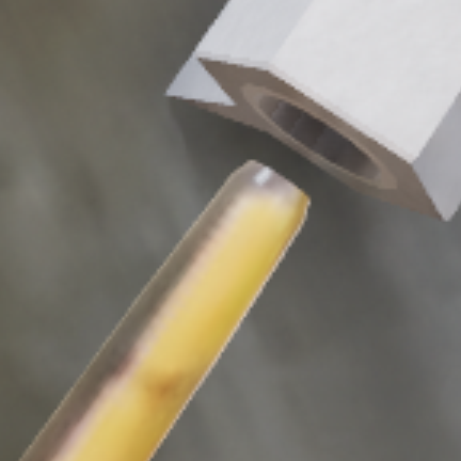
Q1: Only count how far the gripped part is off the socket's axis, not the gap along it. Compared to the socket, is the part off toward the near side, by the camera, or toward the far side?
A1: Toward the near side, 6.7 mm.

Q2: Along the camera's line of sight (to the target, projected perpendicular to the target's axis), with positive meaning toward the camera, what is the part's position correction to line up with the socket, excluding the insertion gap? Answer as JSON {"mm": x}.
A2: {"mm": -6.7}
